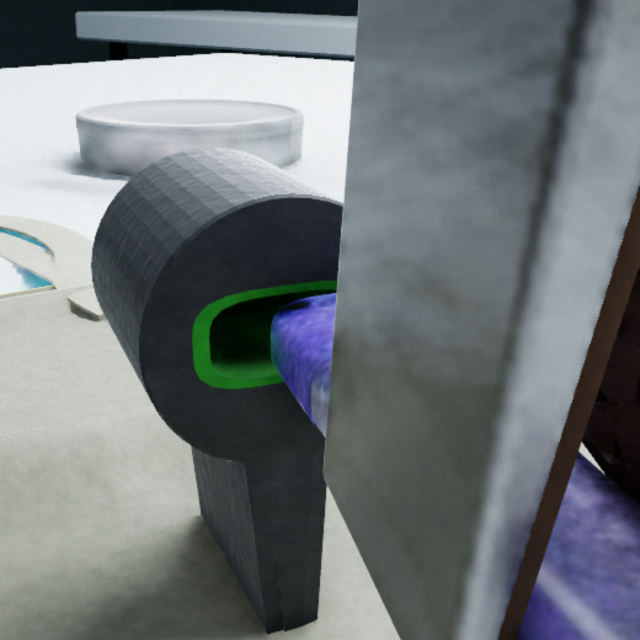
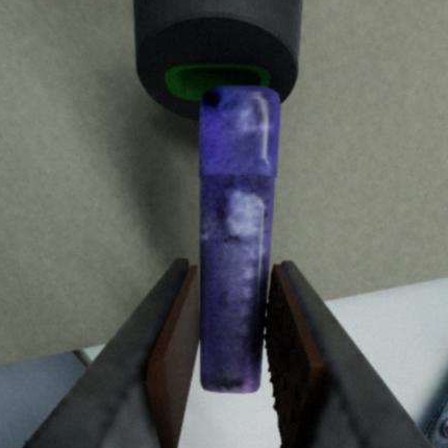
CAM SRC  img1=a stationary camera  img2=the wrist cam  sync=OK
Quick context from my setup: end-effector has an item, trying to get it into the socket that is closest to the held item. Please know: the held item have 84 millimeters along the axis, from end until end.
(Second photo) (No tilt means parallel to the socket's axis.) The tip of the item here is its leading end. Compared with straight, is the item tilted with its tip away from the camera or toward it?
It's tilted with its tip toward the camera.

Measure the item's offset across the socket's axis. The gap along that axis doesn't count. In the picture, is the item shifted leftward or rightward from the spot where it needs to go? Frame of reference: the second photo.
It's shifted rightward.

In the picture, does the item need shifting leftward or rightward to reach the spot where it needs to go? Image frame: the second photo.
It needs shifting leftward.

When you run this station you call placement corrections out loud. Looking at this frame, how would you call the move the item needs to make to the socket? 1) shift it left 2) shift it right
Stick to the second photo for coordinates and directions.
1

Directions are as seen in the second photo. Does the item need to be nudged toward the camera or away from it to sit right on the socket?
Away from it

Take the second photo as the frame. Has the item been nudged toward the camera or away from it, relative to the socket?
Toward it
